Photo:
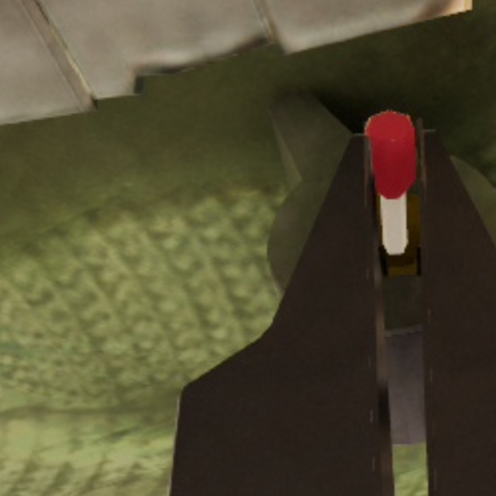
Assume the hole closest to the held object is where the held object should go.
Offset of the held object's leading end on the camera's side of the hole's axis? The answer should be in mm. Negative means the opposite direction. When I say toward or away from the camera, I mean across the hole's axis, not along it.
+3.5
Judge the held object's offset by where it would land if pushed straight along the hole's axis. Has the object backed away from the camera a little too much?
No
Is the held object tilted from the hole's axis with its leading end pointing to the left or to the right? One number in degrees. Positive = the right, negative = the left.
-4.4
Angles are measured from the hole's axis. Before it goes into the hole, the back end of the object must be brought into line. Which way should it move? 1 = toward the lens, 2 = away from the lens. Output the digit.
1
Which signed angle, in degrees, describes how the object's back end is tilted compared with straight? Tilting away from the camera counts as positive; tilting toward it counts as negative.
+2.9°
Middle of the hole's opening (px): x=386, y=232
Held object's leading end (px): x=394, y=248
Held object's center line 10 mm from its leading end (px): x=390, y=172
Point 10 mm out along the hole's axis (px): x=374, y=162
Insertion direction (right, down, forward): [0.13, 0.60, 0.79]
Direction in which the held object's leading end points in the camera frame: [0.06, 0.65, 0.75]
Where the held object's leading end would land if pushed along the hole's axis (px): x=396, y=258
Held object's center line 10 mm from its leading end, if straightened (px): x=382, y=177
